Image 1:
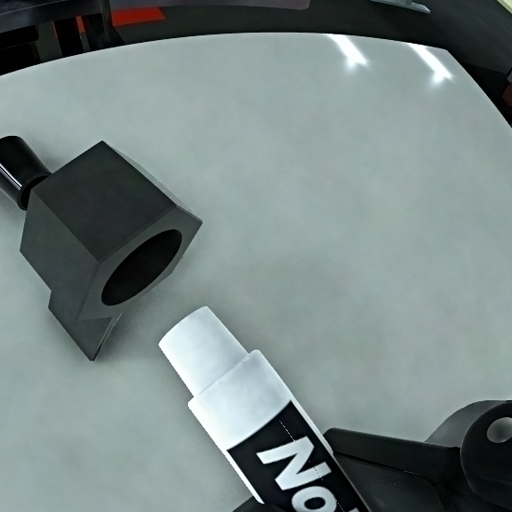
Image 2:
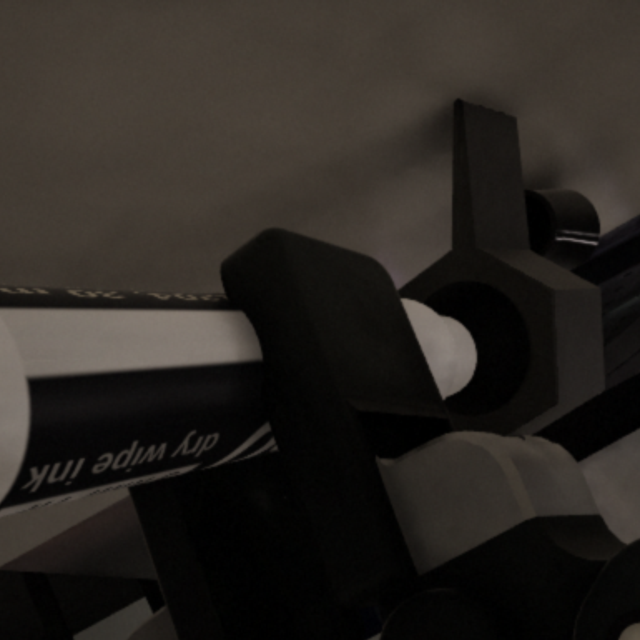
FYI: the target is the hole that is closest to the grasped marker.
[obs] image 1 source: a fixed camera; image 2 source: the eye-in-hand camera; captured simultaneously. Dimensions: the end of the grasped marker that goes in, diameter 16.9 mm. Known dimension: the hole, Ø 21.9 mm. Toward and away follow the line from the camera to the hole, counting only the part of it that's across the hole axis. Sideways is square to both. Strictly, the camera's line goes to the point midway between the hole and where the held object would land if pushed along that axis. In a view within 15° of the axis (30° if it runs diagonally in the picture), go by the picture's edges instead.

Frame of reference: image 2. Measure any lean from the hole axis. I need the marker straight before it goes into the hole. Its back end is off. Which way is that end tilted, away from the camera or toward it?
Toward the camera.

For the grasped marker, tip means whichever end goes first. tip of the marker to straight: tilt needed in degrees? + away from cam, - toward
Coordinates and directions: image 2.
-3.4°

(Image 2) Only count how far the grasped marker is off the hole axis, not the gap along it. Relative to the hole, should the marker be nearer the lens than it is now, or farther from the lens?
Farther

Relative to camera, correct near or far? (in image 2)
Far

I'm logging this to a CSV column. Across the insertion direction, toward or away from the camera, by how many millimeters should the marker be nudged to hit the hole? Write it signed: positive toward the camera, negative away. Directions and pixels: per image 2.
-2.7
